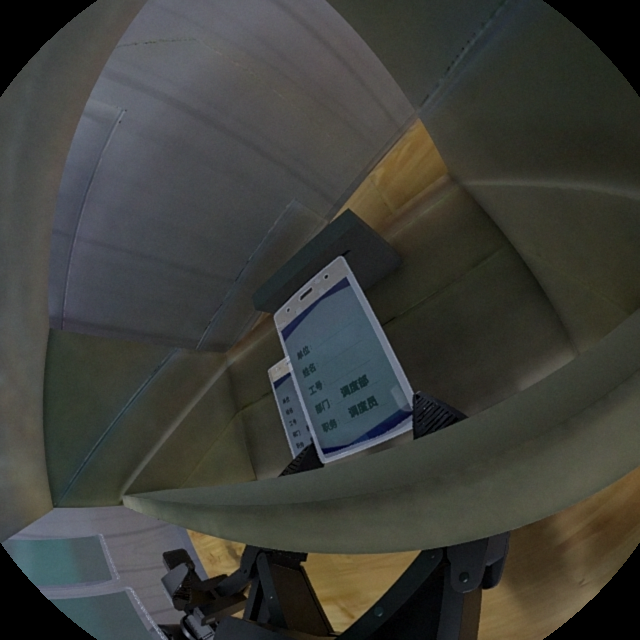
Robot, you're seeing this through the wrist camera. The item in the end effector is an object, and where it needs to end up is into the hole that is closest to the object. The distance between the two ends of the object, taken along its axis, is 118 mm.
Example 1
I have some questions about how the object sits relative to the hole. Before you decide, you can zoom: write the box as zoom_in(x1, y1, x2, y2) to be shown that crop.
zoom_in(190, 160, 530, 500)
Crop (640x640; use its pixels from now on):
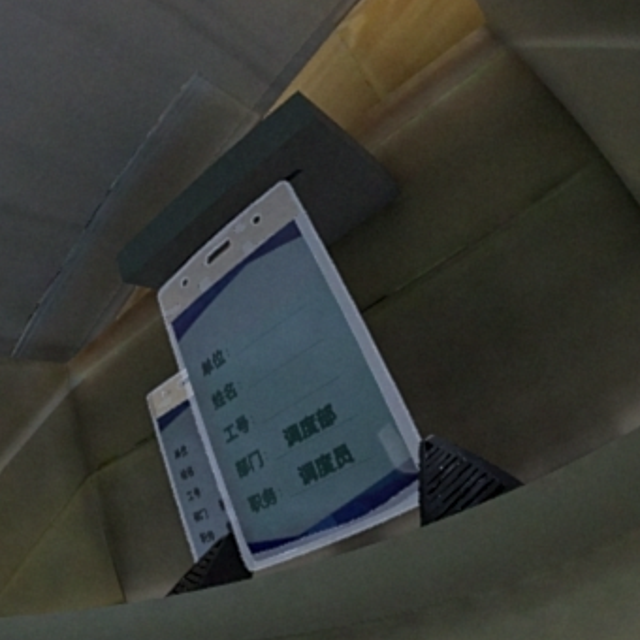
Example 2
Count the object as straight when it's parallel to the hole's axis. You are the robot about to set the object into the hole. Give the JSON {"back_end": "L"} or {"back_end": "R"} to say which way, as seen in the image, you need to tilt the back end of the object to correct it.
{"back_end": "L"}
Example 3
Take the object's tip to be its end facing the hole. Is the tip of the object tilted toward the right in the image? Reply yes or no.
no
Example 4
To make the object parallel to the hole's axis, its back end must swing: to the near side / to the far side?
far side
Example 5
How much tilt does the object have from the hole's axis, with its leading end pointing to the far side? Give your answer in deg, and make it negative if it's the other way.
3
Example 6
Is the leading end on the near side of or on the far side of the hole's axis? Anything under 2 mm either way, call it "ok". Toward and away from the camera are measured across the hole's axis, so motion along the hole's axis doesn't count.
near side
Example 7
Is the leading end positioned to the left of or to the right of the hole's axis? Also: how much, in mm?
left, 8 mm
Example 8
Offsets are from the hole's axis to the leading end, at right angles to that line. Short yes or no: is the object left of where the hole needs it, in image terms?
Yes
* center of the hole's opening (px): (230, 224)
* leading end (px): (214, 239)
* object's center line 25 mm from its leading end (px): (234, 290)
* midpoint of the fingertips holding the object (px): (329, 475)
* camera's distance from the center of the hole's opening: 21.0 cm
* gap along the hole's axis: 10 mm
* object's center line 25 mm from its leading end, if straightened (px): (233, 293)
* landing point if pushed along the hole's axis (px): (206, 218)
